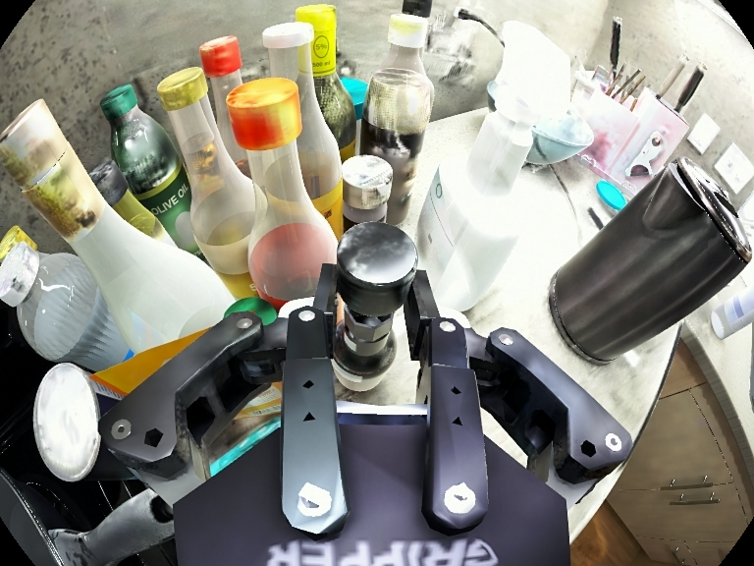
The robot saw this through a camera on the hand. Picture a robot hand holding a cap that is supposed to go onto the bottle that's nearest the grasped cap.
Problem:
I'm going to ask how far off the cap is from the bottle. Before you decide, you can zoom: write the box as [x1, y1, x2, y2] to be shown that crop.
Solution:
[320, 220, 450, 350]
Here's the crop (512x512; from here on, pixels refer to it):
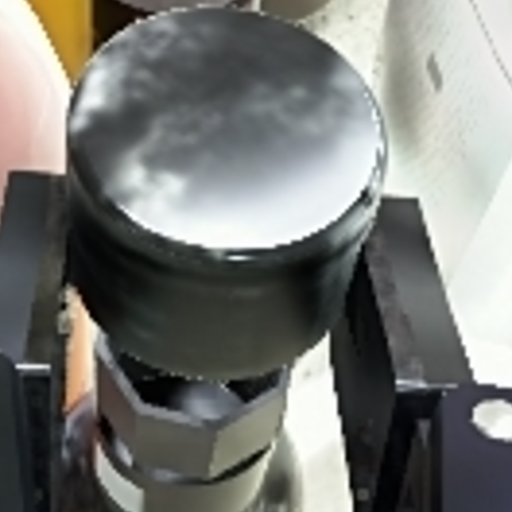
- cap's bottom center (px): (210, 251)
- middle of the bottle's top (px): (200, 332)
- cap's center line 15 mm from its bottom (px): (220, 176)
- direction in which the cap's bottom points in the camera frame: [-0.08, 0.53, 0.84]
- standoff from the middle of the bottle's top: 24.4 mm
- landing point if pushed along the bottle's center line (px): (198, 339)
